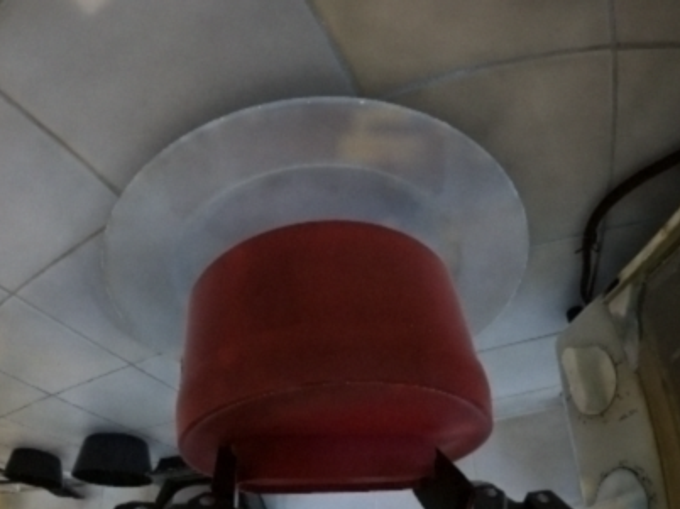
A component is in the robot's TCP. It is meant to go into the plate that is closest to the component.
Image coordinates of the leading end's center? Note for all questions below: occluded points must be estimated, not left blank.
(322, 321)

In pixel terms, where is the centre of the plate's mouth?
(320, 295)

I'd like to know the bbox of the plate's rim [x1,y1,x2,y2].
[111, 114, 520, 385]

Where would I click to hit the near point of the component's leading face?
(311, 219)

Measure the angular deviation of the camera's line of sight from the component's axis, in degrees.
55°

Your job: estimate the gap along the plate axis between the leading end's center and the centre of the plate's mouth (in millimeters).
23.5 mm

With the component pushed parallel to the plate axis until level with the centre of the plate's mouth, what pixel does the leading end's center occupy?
(318, 280)

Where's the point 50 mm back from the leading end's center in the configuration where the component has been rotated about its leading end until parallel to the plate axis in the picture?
(330, 428)

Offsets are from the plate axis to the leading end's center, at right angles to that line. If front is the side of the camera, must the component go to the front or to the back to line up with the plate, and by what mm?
To the back, 12.0 mm.
